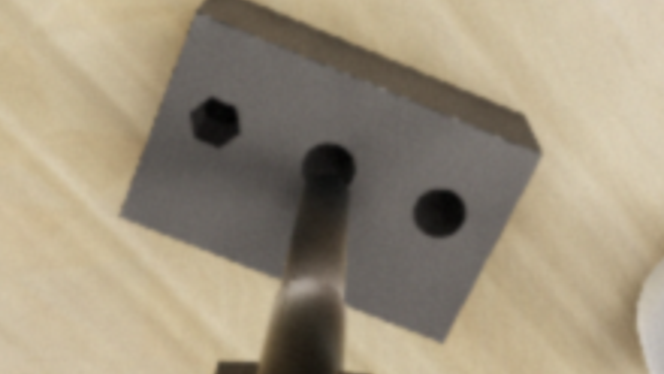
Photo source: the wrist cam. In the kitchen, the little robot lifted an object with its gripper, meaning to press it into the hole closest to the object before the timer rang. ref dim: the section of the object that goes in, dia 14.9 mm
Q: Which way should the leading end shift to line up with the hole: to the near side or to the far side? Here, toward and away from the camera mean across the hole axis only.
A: Near side
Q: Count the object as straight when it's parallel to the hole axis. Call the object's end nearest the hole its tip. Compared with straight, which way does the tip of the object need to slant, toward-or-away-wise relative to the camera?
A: Toward the camera
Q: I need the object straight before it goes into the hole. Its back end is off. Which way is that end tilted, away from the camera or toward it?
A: Toward the camera.
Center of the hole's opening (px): (328, 168)
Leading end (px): (325, 196)
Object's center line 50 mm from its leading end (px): (316, 260)
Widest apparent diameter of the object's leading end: 50 px
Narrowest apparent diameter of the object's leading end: 47 px
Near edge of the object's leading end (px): (328, 173)
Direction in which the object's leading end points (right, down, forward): [0.04, -0.25, 0.97]
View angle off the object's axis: 19 degrees
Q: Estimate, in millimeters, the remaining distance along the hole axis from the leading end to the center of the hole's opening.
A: Unclear from this far: roughly 0 to 20 mm. A closer look would help.
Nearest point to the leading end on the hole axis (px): (327, 174)
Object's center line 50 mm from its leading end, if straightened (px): (316, 274)
